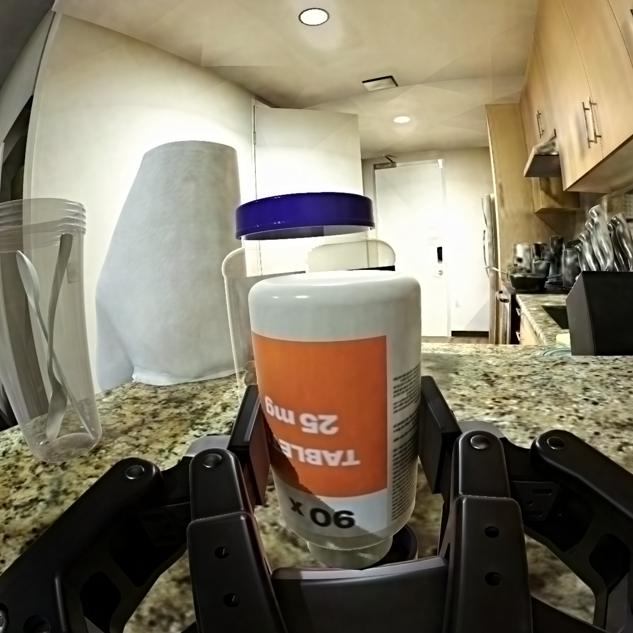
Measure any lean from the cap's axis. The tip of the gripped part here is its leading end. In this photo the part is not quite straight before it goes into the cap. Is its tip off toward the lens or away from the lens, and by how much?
Away from the lens, 2°
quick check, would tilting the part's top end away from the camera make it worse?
no
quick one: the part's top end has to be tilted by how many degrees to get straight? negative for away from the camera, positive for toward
-2°
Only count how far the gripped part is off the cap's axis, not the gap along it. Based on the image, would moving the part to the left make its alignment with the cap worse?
Yes
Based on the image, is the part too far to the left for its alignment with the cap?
Yes
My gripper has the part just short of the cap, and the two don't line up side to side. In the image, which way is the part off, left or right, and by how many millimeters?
Left, 8 mm
